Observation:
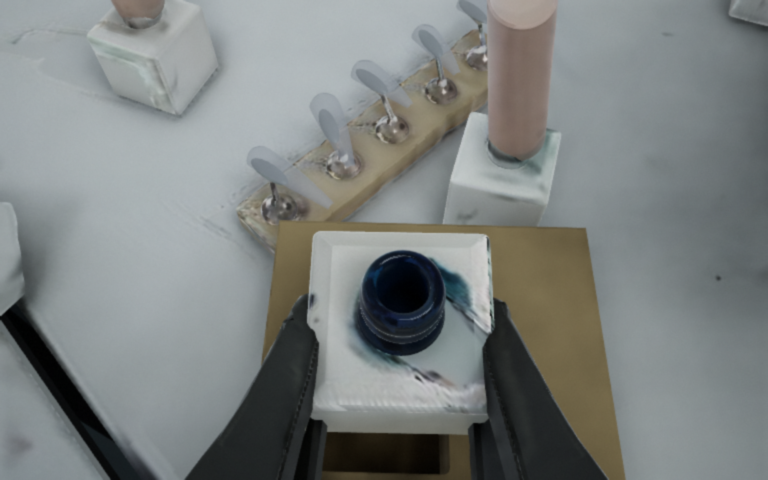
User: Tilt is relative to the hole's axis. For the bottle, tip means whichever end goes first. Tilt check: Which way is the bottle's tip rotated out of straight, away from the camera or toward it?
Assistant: The tip is rotated 6° away from the camera.
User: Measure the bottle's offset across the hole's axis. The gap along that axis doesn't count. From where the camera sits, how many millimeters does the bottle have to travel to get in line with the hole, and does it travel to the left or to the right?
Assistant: 3.5 mm, to the left
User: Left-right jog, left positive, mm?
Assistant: 3.5 mm
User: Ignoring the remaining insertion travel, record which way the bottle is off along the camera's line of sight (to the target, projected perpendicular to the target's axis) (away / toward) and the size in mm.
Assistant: Away, 2.8 mm
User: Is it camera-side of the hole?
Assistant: No.
